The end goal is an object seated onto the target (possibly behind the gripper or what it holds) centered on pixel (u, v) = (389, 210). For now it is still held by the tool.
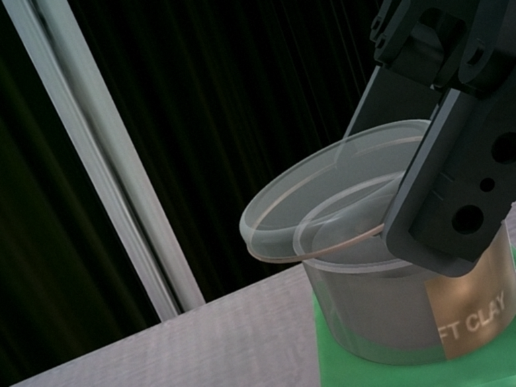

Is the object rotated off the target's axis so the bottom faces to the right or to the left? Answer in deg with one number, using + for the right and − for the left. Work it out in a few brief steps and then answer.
Bottom at (346,196)
10 mm back along its center line: (331,165)
If it were straight, that would be at (335,164)
The difference has a component of 5.2 px to the left
At about 3.66 px/mm, that's 5.2 / 3.66 = 1.4 mm
Its top leans asin(1.4 / 10) = 8° that way, so its bottom points to the right
So: 8
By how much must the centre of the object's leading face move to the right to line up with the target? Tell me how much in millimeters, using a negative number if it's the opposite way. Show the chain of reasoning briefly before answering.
Bottom at (346,196), target at (389,210)
Gap along the axis ≈ 8.5 mm
Pushed straight on, it lands at (355,222)
Its miss has a component of 36.5 px to the left
Scale that way ≈ 3.56 px/mm
Offset = 36.5 / 3.56 = 10.3 mm
So: 10.3
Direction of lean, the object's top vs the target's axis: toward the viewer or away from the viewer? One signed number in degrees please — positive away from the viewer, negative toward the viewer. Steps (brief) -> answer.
Bottom at (346,196)
10 mm back along its center line: (331,165)
If it were straight, that would be at (335,164)
The difference has a component of 0.2 px away from the viewer
At about 1.13 px/mm, that's 0.2 / 1.13 = 0.2 mm
Its top leans asin(0.2 / 10) = 1° that way, so its bottom points toward the viewer
So: 1
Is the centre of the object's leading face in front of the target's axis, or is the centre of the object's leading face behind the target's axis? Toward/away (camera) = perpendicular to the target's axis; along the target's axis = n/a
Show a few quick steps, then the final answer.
Bottom at (346,196), target at (389,210)
Gap along the axis ≈ 8.5 mm
Pushed straight on, it lands at (355,222)
Its miss has a component of 1.9 px toward the viewer
Scale that way ≈ 1.46 px/mm
Offset = 1.9 / 1.46 = 1.3 mm
So: in front
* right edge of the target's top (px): (496,178)
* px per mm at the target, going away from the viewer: 1.5
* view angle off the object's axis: 70°
